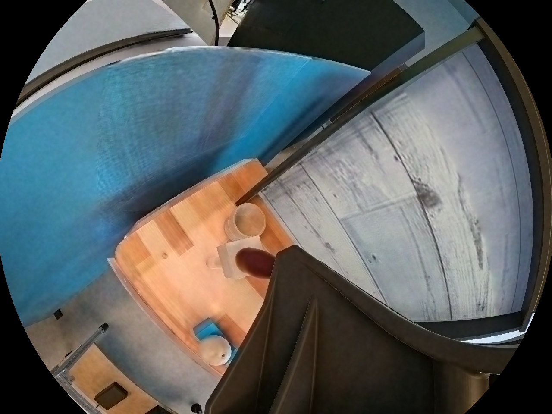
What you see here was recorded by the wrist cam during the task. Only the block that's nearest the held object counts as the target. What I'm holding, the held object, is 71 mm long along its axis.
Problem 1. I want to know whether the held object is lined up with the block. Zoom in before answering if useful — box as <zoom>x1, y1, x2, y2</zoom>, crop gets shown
<zoom>190, 220, 300, 330</zoom>
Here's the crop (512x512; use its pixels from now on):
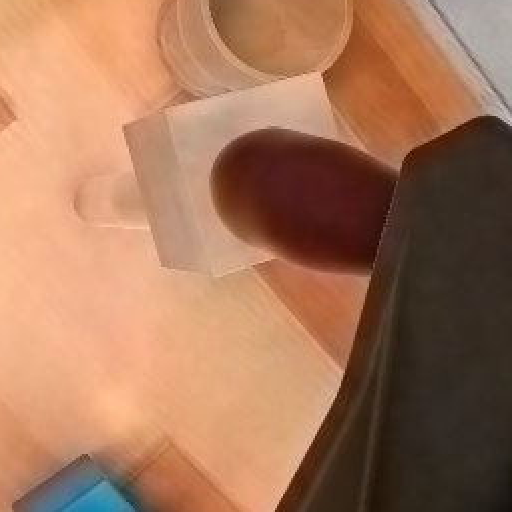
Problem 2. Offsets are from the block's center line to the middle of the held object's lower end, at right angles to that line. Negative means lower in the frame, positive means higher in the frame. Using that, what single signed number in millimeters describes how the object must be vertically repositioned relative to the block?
+1.5 mm
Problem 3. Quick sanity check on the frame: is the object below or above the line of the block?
Below
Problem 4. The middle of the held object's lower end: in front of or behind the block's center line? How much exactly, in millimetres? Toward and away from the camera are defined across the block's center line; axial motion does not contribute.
4.4 mm in front
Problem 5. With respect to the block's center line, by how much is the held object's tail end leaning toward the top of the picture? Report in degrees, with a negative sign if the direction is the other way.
-12
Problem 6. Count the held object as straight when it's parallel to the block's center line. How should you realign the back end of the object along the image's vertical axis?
Tilt it up
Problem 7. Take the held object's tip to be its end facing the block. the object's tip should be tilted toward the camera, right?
no
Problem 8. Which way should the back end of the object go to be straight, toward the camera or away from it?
Toward the camera, by 4°.
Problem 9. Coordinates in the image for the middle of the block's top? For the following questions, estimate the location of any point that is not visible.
(269, 170)
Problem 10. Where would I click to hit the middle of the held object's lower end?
(253, 181)
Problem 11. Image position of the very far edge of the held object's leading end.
(299, 175)
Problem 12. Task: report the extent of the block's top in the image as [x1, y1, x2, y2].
[163, 68, 367, 279]
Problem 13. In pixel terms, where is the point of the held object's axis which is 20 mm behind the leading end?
(318, 204)
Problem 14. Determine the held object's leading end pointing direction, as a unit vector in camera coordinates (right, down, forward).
[-0.58, 0.08, 0.81]
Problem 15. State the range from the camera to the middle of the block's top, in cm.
14.6 cm
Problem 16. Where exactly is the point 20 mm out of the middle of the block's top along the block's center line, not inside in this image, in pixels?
(322, 163)
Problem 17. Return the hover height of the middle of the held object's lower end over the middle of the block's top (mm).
3.7
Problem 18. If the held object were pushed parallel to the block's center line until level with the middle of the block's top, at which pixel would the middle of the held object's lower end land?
(244, 182)
